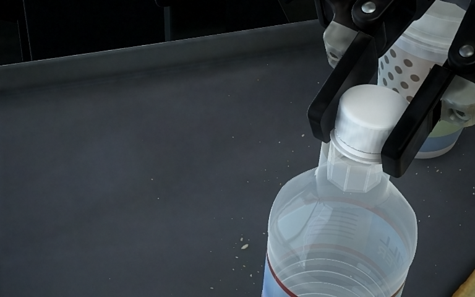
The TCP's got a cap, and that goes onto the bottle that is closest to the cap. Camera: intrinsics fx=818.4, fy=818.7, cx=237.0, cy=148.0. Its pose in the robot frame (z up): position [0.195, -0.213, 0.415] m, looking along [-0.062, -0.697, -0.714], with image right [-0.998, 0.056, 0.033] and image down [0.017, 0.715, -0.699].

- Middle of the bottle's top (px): [357, 149]
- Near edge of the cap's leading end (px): [362, 164]
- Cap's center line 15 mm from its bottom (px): [375, 107]
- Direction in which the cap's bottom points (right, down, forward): [-0.08, 0.76, 0.65]
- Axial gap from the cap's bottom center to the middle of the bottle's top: 7.9 mm
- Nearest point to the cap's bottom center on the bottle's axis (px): [360, 133]
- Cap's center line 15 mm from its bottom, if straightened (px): [373, 109]
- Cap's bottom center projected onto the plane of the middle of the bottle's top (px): [364, 155]

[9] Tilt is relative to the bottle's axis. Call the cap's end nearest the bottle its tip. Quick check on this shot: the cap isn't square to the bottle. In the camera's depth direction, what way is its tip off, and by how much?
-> Toward the camera, 5°

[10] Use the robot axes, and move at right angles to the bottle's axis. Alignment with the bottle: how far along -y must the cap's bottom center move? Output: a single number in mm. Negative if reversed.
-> +3.2

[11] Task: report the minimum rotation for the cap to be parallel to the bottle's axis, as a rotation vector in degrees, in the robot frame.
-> [-5, 3, 0]

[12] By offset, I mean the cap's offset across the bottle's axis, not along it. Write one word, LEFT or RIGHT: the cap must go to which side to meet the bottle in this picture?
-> LEFT

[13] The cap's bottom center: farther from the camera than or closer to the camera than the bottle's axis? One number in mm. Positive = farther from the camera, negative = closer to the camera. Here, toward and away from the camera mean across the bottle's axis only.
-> -2.6
